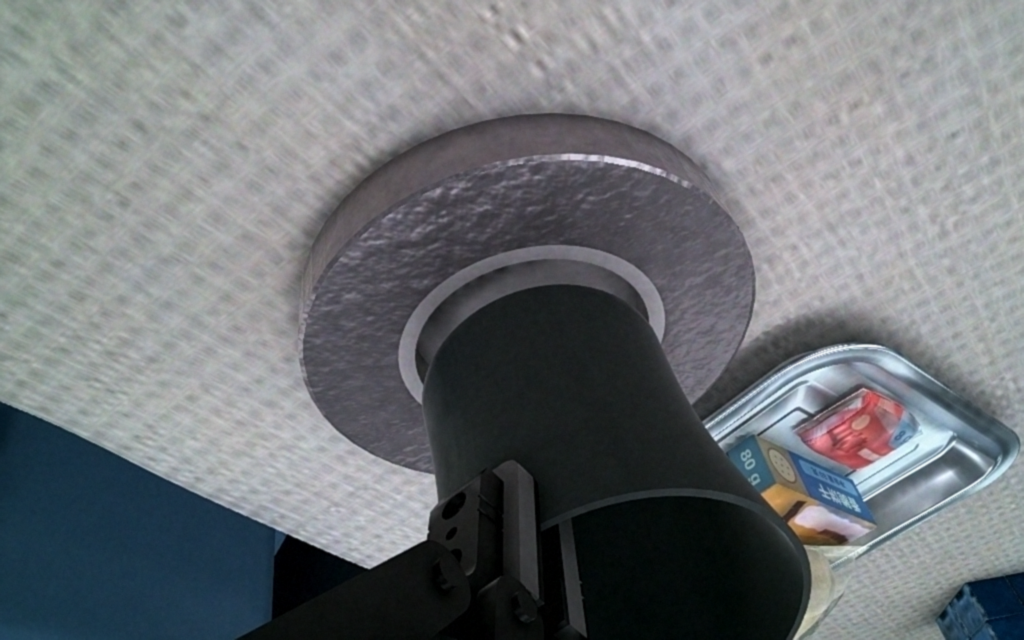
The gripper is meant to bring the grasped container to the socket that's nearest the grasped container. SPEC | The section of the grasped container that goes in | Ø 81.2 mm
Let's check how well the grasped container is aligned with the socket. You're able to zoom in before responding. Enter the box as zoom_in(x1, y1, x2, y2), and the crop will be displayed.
zoom_in(130, 10, 760, 640)
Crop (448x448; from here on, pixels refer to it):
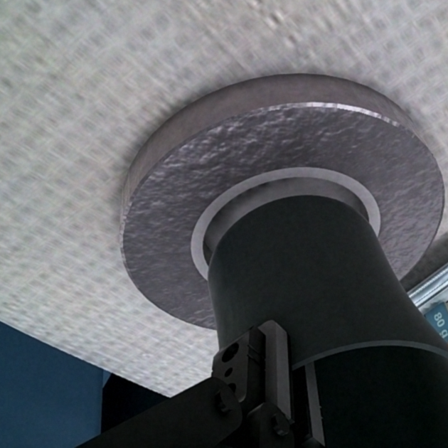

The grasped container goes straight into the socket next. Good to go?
No. Swing the grasped container's tail end 4.3° to the left and 13.4° away from the viewer, pivoting on its leading end. Move the grasped container 1 mm away from the viewer. Then guide it straight in.
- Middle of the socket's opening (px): [287, 241]
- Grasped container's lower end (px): [294, 269]
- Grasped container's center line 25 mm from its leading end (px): [307, 303]
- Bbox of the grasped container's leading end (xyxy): [208, 194, 377, 335]
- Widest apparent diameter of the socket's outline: 169 px
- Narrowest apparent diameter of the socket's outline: 112 px
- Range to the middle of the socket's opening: 28.1 cm
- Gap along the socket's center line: 19 mm
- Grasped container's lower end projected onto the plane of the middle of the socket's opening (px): [287, 239]
